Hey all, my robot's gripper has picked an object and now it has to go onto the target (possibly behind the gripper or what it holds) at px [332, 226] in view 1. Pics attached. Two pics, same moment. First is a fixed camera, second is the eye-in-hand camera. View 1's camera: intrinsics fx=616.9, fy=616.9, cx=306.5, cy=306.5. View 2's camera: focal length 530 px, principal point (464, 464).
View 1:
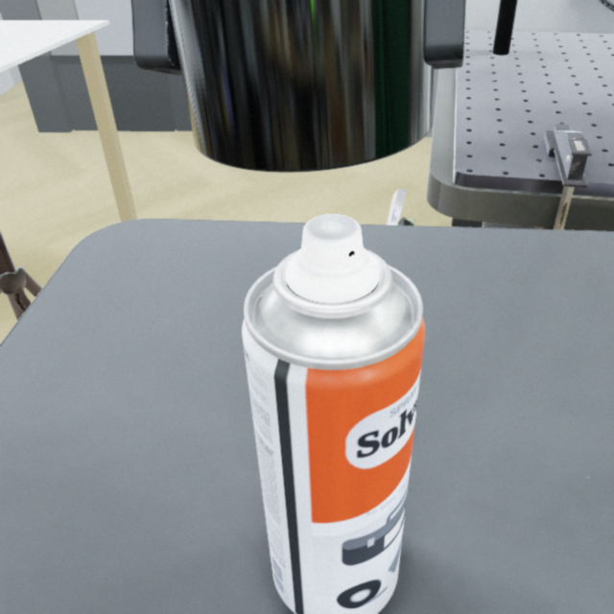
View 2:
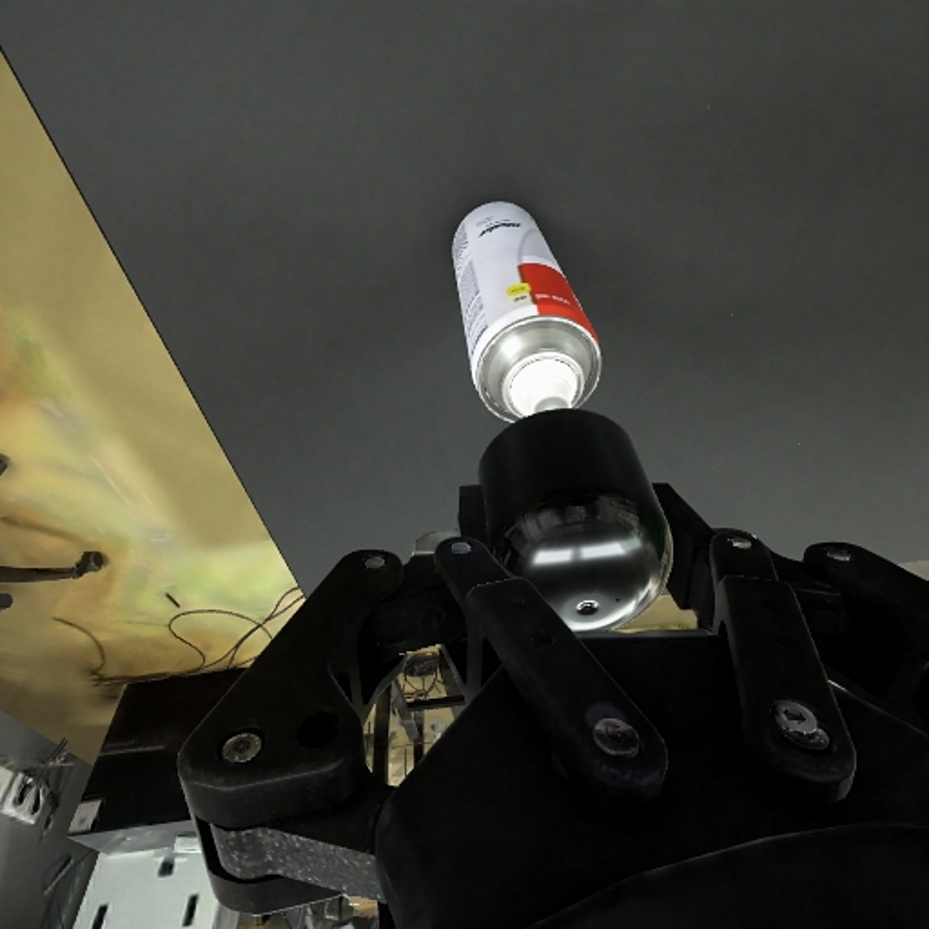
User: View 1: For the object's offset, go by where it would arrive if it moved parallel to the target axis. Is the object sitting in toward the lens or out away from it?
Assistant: in

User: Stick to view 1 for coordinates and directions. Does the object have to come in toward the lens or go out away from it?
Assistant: out

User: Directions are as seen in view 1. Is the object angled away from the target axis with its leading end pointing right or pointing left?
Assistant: Right

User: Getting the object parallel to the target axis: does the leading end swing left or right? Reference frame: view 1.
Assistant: Left

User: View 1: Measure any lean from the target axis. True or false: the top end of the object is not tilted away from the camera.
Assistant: False

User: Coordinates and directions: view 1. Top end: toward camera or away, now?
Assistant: away

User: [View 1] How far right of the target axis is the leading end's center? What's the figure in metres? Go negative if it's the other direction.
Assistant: -0.0043

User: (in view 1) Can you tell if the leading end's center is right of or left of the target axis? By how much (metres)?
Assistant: Left, 0.0043 m
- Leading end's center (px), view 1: (312, 126)
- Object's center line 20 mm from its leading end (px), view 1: (304, 30)
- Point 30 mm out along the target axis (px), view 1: (330, 112)
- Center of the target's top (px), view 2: (551, 411)
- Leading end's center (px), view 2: (556, 475)
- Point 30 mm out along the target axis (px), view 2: (569, 466)
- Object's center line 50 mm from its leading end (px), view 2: (585, 600)
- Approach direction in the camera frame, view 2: [-0.08, -0.66, 0.74]
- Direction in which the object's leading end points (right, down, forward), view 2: [-0.01, -0.63, 0.78]
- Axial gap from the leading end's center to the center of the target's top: 0.0285 m
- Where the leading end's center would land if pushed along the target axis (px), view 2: (540, 423)
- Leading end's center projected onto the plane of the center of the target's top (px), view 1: (315, 235)

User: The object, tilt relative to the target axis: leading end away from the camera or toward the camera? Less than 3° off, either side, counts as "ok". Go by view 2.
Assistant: Away

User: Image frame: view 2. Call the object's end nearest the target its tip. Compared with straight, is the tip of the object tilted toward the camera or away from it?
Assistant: The tip is tilted 3.9° away from the camera.
